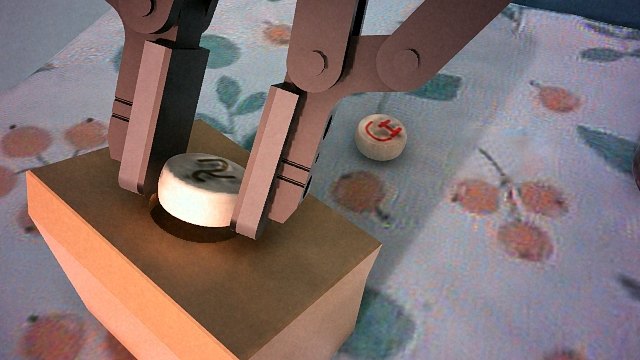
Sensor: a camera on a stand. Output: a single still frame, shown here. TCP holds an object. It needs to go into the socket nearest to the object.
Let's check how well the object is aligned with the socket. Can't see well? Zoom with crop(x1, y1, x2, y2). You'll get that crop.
crop(110, 140, 300, 330)
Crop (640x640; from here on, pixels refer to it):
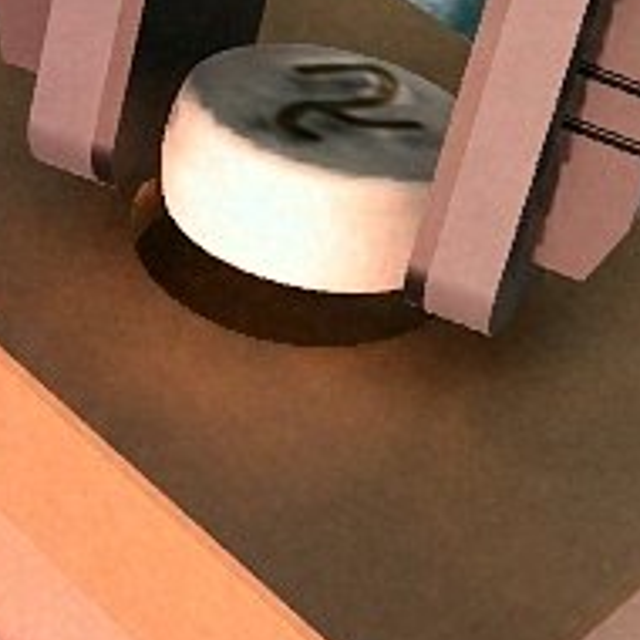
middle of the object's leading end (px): (313, 218)
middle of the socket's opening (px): (306, 230)
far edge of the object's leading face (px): (324, 152)
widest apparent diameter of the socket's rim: 344 px
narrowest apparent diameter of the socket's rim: 212 px
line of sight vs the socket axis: 51°
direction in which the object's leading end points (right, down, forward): [-0.29, 0.88, 0.38]
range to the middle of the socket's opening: 14.1 cm
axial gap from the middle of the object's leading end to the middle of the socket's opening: 3 mm
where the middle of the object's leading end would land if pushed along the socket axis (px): (308, 245)
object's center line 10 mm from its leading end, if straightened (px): (332, 116)
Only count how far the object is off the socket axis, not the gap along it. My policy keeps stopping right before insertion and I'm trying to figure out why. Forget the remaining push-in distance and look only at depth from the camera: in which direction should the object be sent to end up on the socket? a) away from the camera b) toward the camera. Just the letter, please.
a
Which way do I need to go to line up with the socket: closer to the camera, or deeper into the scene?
Deeper into the scene.
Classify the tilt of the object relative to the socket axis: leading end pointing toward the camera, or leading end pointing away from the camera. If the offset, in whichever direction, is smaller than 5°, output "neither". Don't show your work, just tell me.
toward
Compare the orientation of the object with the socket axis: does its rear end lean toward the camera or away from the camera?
away
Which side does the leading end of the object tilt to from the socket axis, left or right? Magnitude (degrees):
left, 2°
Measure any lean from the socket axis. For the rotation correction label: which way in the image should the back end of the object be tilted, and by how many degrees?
Left, 2°
